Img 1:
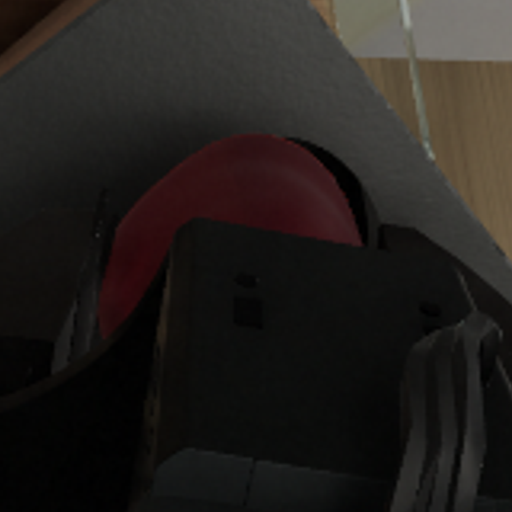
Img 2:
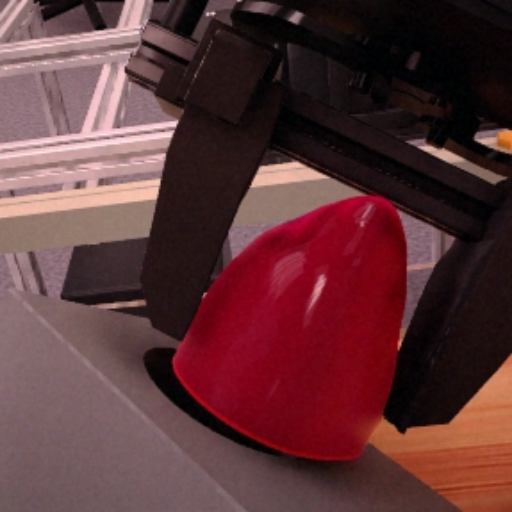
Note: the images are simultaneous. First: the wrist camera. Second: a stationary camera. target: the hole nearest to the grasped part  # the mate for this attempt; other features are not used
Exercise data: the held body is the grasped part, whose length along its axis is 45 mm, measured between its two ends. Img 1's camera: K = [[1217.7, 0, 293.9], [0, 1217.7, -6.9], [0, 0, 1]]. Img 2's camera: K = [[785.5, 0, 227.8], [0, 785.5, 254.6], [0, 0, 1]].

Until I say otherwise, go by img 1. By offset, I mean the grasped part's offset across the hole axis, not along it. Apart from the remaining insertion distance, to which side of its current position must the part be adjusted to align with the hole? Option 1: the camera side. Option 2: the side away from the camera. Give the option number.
2
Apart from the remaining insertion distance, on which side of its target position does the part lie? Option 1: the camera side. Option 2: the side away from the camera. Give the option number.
1
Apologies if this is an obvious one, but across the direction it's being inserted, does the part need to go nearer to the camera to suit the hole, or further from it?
further
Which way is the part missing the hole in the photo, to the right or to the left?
It's missing it to the left.
